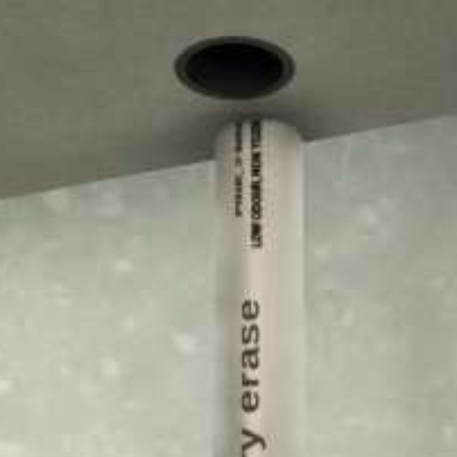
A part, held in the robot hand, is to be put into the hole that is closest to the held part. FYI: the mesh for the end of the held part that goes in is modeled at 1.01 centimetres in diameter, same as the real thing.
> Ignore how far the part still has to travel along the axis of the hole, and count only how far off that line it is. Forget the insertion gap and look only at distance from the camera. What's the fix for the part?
Move it toward the camera.
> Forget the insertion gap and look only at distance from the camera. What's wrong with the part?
Too far from the camera.
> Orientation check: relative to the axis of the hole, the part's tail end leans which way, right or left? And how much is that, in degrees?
0.4 degrees right
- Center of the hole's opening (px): (234, 69)
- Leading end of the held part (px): (258, 135)
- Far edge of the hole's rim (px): (234, 94)
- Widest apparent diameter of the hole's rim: 98 px
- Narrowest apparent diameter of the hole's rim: 51 px
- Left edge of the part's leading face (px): (215, 135)
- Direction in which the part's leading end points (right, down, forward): [0.01, -0.95, 0.30]
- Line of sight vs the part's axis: 62.8 degrees
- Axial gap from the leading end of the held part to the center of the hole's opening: 0.20 cm
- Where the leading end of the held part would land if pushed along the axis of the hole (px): (258, 120)
